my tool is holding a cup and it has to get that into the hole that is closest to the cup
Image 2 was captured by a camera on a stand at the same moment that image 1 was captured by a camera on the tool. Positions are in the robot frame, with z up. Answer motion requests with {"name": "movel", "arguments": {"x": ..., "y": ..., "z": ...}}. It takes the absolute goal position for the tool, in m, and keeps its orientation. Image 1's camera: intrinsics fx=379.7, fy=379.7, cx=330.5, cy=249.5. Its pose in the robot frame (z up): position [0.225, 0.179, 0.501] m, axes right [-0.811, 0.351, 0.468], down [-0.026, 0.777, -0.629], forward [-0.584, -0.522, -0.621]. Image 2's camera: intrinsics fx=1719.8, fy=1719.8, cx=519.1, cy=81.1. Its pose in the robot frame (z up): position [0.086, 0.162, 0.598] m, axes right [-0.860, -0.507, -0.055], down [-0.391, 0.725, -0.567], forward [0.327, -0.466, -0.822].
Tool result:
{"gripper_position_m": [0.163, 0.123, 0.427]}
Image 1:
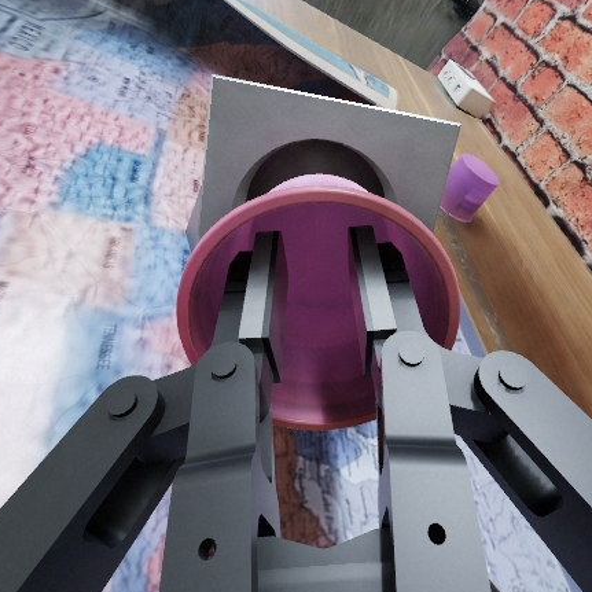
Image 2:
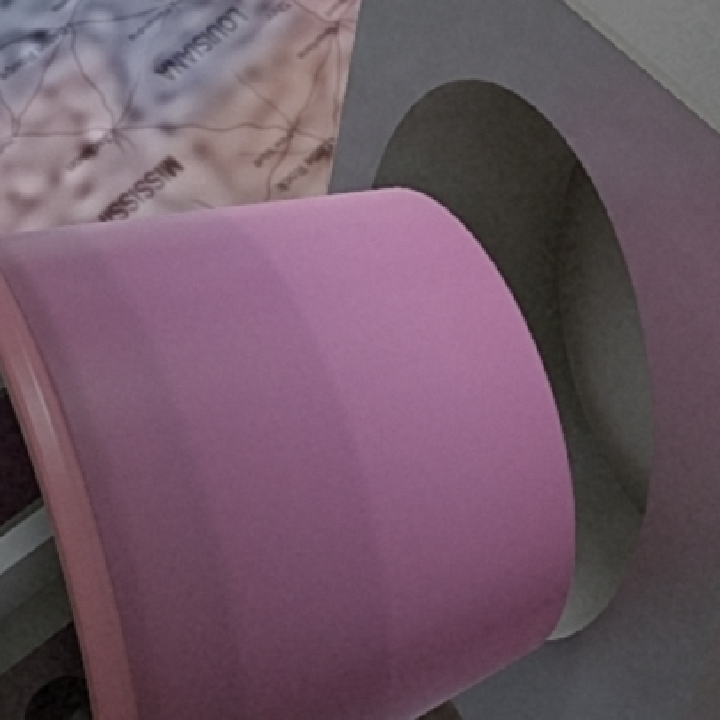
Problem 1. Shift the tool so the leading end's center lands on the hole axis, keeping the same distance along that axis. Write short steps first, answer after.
Now at [0.163, 0.123, 0.427]
Move by [0.002, -0.004, 0.005]
x: 0.163 + 0.002 = 0.165
y: 0.123 - 0.004 = 0.119
z: 0.427 + 0.005 = 0.432
=> {"name": "movel", "arguments": {"x": 0.165, "y": 0.119, "z": 0.432}}
